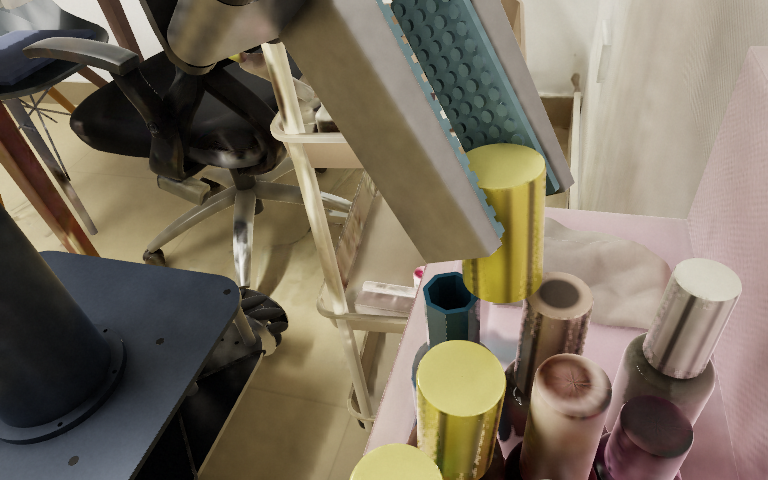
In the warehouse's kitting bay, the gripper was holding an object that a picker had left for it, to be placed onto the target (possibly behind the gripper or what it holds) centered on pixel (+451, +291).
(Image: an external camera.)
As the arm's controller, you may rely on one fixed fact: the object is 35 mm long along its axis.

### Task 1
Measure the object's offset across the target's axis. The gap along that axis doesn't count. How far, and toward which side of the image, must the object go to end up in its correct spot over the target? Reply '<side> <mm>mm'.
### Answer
left 13.8mm
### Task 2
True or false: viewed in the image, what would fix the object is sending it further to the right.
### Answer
False
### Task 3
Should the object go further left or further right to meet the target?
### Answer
left
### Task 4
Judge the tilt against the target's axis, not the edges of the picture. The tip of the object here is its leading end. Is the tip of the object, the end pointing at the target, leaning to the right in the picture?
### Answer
Yes
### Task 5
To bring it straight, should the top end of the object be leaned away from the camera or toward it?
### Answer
Lean it 4 degrees toward the camera.
